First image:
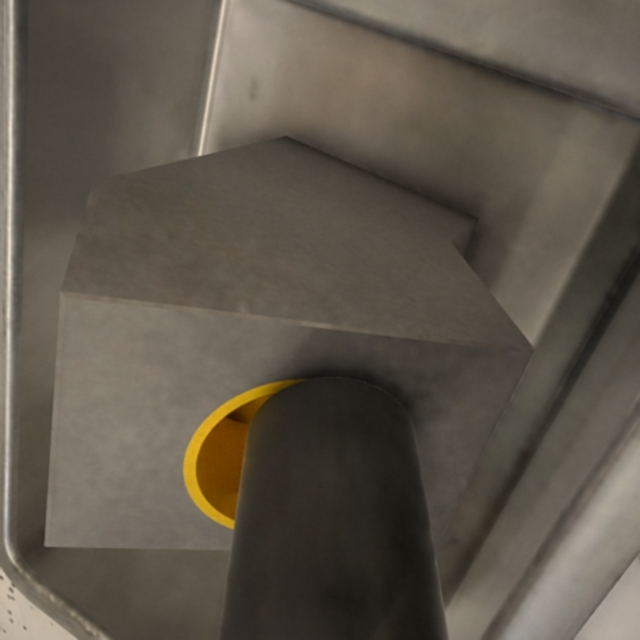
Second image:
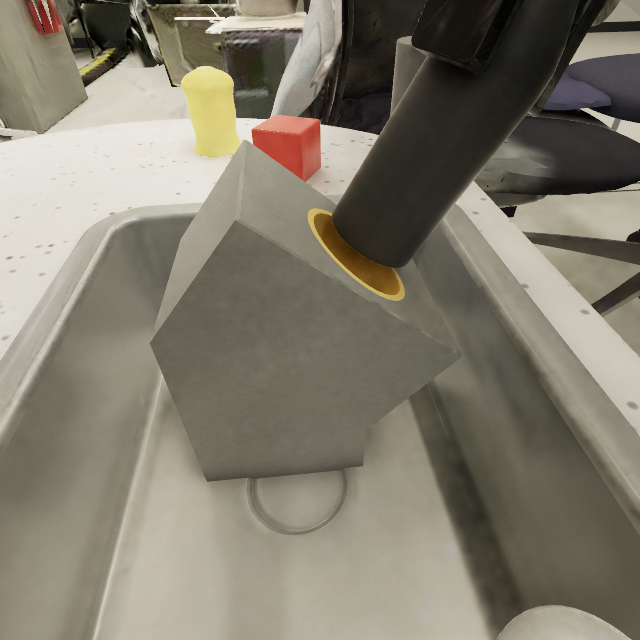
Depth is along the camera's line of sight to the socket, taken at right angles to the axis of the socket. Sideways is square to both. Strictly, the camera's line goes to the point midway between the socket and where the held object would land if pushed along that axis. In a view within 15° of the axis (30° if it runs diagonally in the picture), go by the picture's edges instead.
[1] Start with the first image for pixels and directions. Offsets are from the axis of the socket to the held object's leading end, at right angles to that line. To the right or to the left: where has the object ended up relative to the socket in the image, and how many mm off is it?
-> To the right, 8 mm

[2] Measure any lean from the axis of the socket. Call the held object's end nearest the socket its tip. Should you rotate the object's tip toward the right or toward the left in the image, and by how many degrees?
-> Toward the left, 10.5°

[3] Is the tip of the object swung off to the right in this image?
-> Yes.

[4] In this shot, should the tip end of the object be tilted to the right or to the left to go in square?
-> It should be tilted to the left.

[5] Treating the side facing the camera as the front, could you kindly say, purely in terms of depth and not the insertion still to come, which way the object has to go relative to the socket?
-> Toward the back

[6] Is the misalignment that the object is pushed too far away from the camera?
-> No
